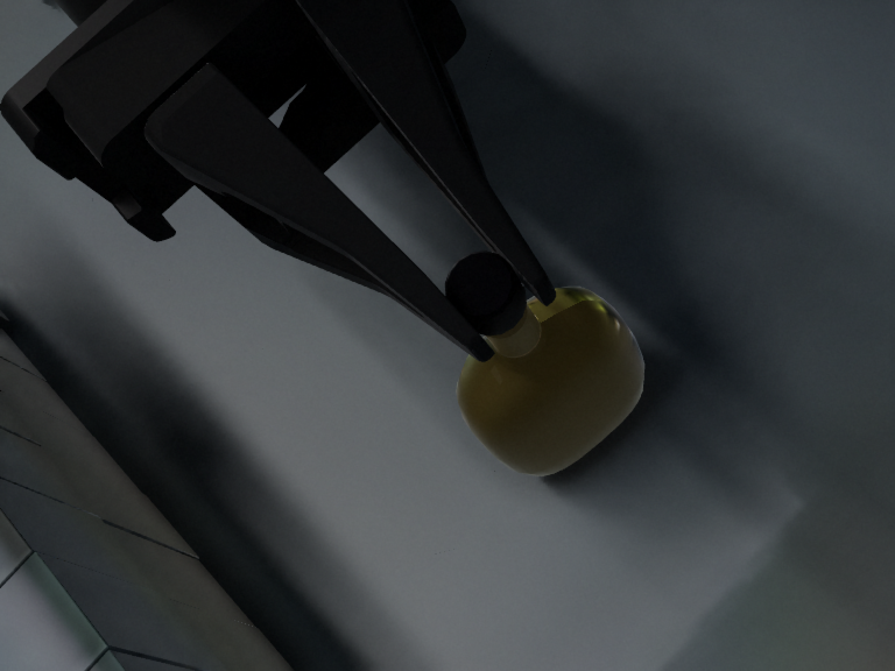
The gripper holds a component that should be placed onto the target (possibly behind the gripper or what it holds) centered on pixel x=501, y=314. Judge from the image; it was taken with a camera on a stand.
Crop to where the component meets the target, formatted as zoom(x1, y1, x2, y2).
zoom(410, 250, 530, 370)
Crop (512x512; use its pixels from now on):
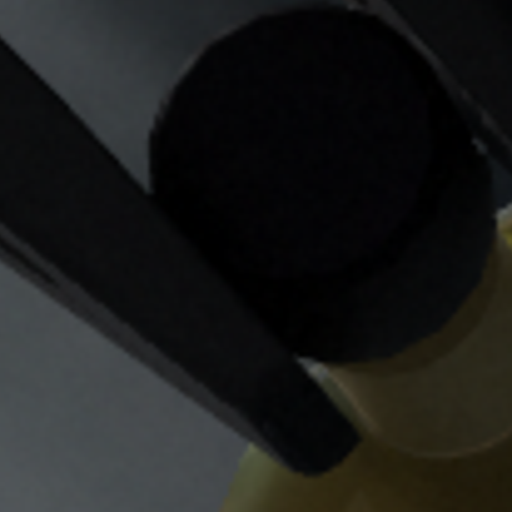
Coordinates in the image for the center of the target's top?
[391, 271]
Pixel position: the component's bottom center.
[349, 221]
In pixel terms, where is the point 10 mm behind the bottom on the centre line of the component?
[311, 167]
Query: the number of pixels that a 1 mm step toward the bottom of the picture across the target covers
18.0
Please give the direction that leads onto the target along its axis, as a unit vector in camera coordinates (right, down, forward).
[0.31, 0.36, 0.88]
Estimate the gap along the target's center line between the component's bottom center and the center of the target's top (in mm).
7 mm
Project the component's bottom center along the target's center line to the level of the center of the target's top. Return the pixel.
[388, 272]
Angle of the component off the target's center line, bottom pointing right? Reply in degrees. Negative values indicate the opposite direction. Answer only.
-6
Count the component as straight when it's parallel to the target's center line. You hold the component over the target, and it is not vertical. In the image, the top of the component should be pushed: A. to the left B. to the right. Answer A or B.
A
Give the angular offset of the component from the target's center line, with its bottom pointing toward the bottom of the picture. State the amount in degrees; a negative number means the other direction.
-8
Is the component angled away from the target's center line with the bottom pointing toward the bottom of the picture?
no
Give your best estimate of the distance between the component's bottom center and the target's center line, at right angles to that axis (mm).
0 mm
